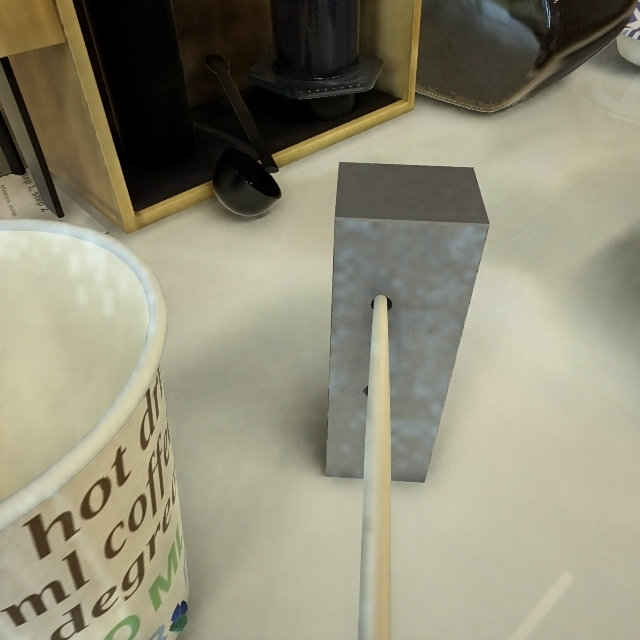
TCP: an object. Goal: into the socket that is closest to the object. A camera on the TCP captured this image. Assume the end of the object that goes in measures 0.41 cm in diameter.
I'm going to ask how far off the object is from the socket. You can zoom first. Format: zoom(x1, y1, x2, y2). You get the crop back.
zoom(320, 250, 430, 360)
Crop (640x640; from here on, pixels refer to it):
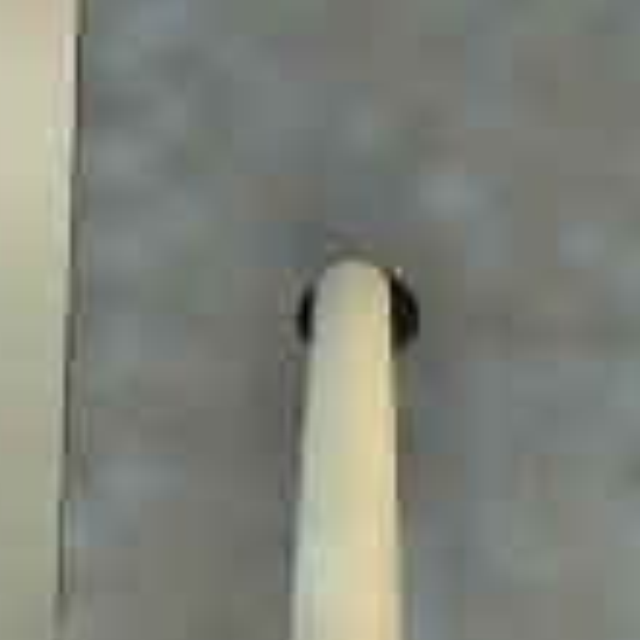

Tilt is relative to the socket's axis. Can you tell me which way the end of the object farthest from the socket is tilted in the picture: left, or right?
Left

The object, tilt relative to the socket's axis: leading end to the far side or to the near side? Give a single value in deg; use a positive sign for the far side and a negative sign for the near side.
1

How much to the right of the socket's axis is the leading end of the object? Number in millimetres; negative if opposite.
-0.2

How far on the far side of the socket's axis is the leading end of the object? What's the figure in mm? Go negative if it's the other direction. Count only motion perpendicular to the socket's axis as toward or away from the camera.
-2.1

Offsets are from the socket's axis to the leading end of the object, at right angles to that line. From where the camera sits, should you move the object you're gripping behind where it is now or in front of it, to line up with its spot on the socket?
Behind

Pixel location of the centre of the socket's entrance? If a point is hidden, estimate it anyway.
(358, 317)

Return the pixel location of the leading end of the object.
(352, 285)

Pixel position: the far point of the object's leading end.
(352, 314)

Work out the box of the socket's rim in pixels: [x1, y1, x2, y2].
[295, 269, 421, 364]

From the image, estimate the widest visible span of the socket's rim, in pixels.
126 px

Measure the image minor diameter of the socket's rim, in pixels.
95 px

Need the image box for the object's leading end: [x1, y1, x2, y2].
[314, 256, 389, 314]

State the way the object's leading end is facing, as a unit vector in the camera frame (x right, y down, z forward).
[0.09, -0.66, 0.75]

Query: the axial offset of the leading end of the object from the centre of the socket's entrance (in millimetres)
0.2 mm

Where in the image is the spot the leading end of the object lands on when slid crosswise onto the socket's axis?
(358, 320)

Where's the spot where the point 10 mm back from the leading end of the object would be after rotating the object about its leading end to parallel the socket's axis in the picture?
(356, 435)

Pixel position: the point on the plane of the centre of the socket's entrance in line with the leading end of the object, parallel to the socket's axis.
(352, 283)
